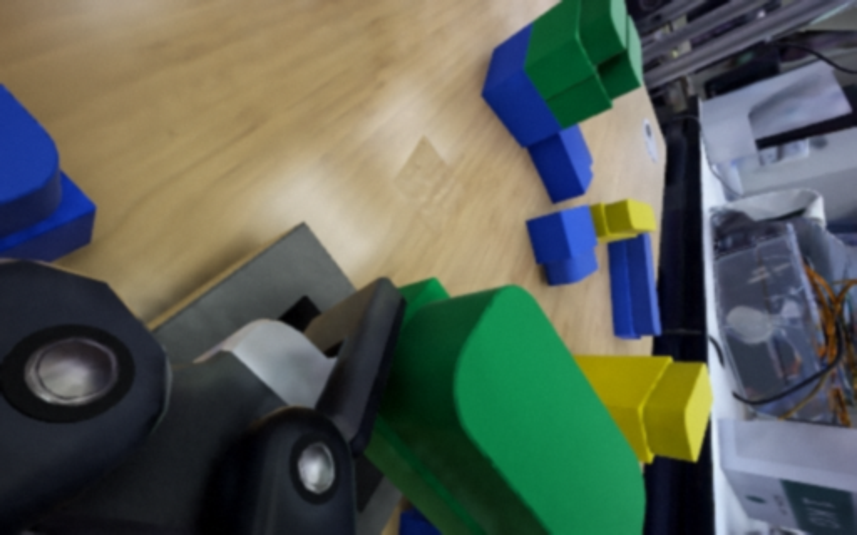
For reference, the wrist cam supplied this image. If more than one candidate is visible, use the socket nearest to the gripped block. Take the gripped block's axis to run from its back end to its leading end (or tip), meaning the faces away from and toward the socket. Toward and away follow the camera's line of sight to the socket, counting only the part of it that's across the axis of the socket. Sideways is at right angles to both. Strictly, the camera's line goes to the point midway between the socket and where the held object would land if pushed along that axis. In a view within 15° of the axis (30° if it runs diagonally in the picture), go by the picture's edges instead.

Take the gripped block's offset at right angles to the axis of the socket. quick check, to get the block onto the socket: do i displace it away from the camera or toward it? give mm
toward the camera, 5.5 mm
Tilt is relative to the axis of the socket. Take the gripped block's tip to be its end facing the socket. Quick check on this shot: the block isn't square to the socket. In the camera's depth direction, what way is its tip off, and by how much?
Away from the camera, 4.6°
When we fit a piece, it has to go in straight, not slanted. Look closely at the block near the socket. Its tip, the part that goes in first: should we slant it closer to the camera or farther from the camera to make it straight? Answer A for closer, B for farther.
A
